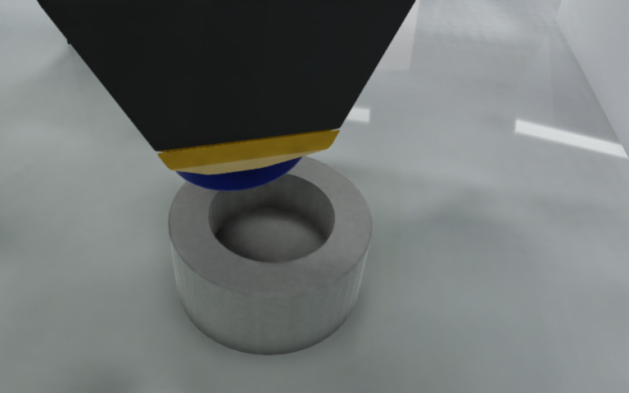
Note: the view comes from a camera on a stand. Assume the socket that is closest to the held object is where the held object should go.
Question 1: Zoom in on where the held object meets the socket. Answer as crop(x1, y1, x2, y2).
crop(70, 40, 410, 380)
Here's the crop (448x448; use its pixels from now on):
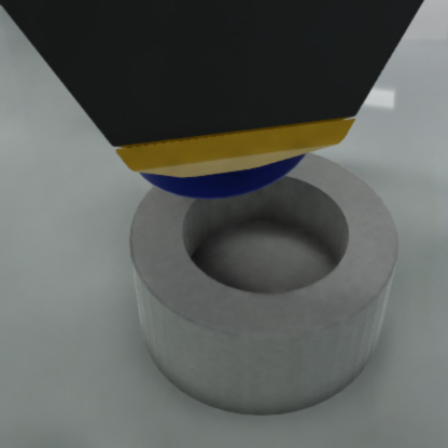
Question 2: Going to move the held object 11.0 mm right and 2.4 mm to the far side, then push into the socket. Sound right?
Not yet. Swing the held object's rear end 8 degrees right and 3 degrees to the far side, pivoting on its lower end. Then make that move, and guide it straight in.
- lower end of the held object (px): (223, 135)
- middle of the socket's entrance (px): (266, 228)
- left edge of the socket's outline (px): (182, 227)
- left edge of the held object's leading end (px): (131, 143)
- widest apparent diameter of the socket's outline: 167 px
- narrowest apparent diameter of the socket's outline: 119 px
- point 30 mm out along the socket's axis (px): (270, 140)
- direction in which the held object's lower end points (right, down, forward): [0.06, 0.68, 0.73]
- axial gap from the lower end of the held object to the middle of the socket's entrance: 33.0 mm
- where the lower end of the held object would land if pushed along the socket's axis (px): (224, 234)
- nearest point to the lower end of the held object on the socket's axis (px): (271, 130)
